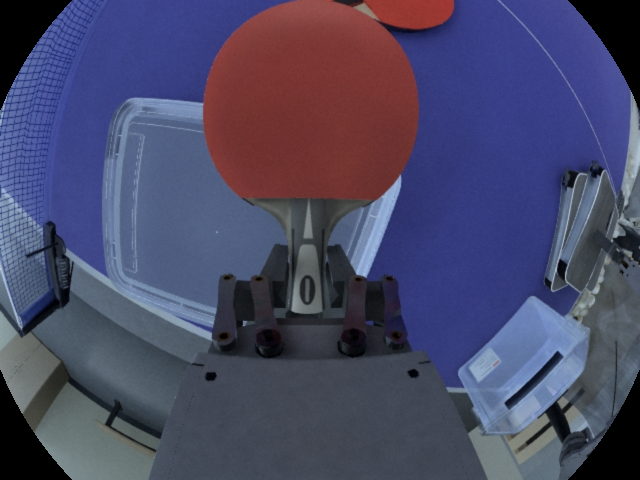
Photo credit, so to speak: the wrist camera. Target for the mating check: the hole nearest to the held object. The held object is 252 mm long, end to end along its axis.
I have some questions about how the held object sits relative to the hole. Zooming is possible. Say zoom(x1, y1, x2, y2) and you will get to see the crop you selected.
zoom(190, 160, 380, 350)
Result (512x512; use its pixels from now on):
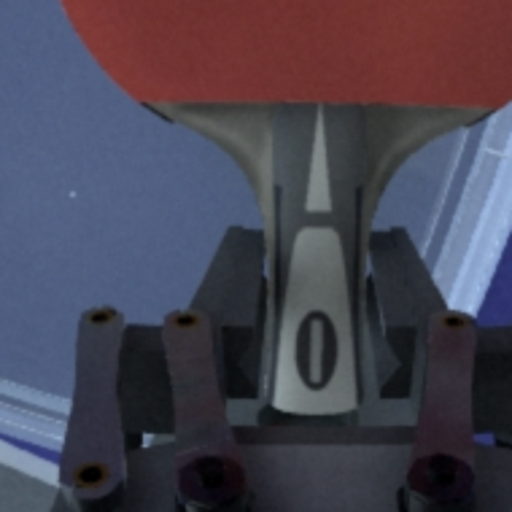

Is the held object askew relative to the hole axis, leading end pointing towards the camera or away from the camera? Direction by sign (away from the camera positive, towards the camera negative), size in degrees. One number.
4

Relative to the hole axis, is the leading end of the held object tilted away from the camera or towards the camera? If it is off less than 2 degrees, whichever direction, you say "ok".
Away

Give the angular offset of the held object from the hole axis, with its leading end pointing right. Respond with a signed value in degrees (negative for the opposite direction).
0

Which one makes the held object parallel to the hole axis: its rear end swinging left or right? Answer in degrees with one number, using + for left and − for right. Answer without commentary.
0

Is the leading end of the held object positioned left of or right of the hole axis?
Right

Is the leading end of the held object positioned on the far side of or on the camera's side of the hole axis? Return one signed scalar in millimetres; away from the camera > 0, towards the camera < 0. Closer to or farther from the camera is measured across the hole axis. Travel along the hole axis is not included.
-1.6
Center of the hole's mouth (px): [308, 417]
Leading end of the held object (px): [315, 393]
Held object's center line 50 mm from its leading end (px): [316, 263]
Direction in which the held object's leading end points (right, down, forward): [-0.04, 0.92, 0.40]
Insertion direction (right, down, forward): [-0.03, 0.94, 0.34]
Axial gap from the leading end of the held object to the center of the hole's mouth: 11.9 mm
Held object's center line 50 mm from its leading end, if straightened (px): [316, 258]
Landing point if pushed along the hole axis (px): [315, 420]
